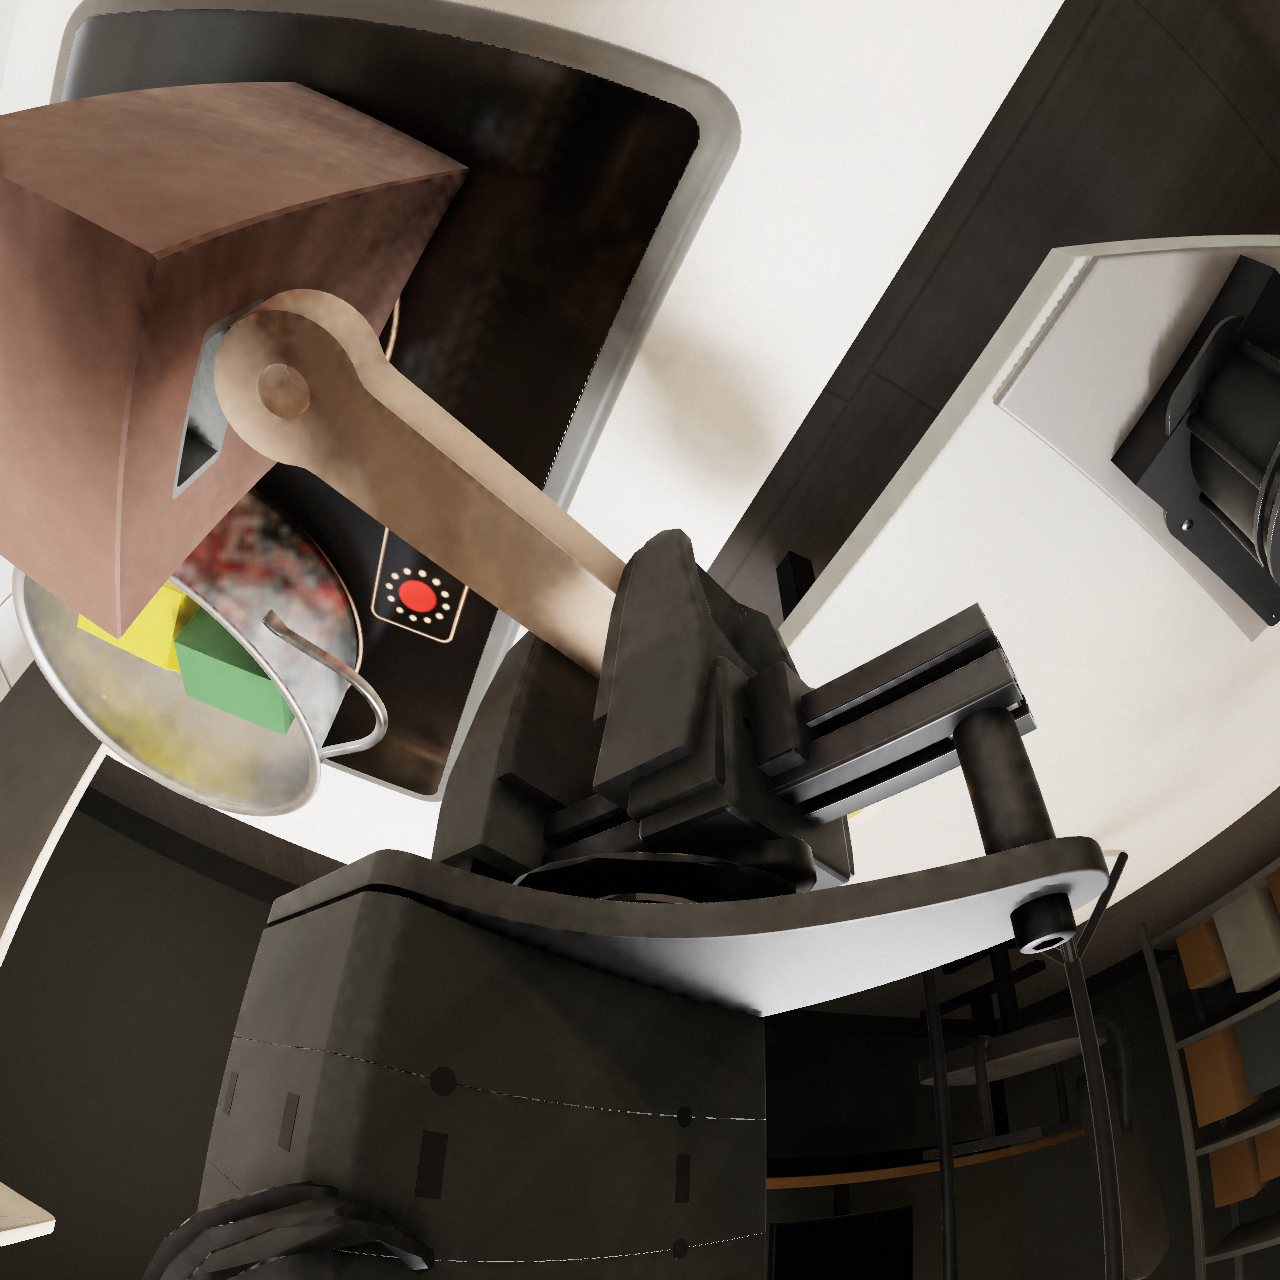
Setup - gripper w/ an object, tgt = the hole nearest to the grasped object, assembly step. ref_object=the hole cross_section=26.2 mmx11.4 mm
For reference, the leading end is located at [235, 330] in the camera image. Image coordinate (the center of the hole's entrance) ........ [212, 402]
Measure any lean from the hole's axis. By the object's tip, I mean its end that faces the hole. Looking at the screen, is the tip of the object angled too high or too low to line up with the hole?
Too high
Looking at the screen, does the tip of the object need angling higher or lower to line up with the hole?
Lower
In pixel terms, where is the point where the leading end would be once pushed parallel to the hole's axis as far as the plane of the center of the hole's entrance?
[232, 328]
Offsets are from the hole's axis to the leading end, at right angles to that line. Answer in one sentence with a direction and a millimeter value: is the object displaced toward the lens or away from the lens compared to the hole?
It is displaced 7.5 mm toward the lens.
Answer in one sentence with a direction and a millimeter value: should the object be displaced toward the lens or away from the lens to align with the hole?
It should be displaced 7.5 mm away from the lens.
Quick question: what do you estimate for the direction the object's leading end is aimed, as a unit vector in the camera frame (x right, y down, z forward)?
[-0.68, -0.53, -0.51]
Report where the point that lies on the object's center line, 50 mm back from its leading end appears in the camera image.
[514, 547]
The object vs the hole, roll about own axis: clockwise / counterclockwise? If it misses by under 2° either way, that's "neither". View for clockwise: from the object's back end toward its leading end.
neither
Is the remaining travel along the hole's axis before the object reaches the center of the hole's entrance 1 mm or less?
yes
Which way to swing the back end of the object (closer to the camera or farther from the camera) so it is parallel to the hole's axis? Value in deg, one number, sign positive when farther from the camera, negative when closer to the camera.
-10
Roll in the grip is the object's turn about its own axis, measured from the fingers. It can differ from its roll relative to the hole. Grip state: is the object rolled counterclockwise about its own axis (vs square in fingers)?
yes
